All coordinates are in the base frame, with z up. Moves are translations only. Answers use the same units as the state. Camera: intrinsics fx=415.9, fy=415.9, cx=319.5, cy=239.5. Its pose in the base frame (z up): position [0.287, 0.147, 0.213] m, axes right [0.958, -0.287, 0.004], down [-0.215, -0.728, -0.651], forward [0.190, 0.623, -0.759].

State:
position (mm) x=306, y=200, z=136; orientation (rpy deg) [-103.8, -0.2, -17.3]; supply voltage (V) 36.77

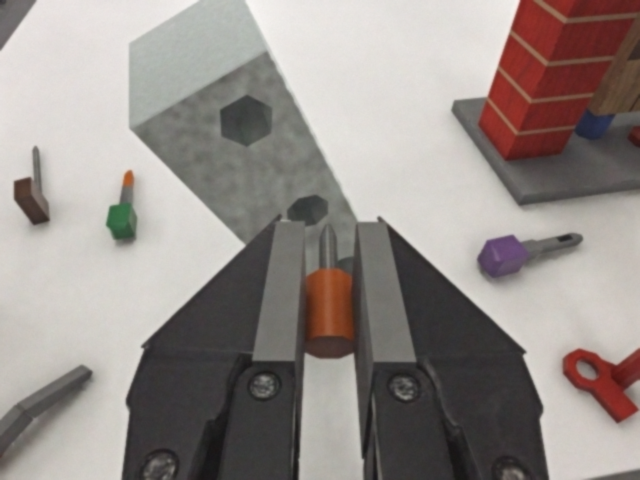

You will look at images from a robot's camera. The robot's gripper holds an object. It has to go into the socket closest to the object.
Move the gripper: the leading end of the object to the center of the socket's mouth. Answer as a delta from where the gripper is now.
x=-2, y=13, z=-7
